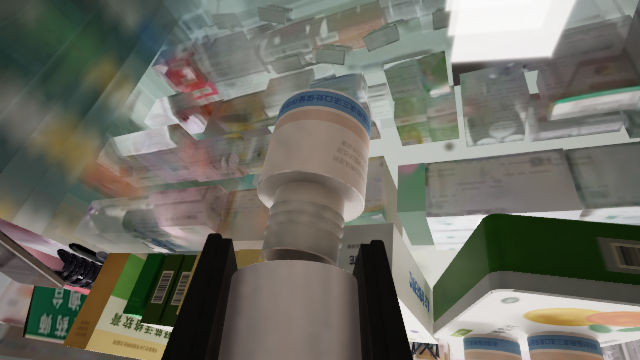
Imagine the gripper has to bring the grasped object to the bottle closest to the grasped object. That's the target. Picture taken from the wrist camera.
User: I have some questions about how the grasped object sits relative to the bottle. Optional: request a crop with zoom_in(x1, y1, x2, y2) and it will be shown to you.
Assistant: zoom_in(210, 140, 430, 360)
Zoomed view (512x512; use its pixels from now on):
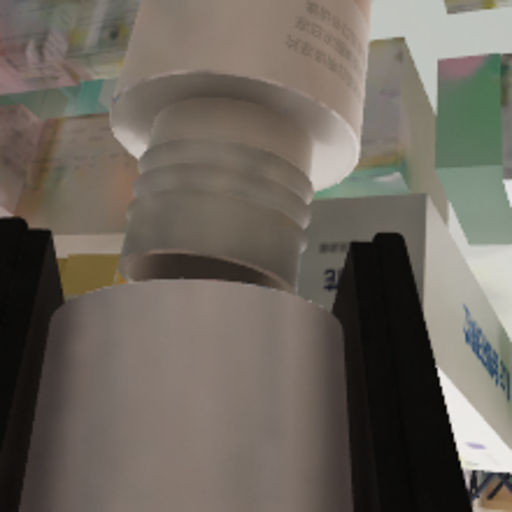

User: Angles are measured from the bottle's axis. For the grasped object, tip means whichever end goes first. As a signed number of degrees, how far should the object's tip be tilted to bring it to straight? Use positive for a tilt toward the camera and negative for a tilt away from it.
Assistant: +4°

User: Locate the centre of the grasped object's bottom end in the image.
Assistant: (197, 333)

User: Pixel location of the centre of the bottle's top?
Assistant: (206, 284)

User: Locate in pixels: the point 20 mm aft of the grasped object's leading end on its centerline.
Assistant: (189, 493)

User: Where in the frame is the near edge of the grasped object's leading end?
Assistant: (206, 278)

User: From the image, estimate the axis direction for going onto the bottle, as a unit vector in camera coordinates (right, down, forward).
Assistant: [0.15, -0.83, 0.53]

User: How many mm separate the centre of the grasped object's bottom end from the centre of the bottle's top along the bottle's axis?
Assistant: 7.0 mm

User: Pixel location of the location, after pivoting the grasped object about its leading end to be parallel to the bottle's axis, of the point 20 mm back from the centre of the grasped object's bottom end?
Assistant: (168, 492)

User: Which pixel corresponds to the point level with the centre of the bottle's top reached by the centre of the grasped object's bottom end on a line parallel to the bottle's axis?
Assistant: (206, 284)
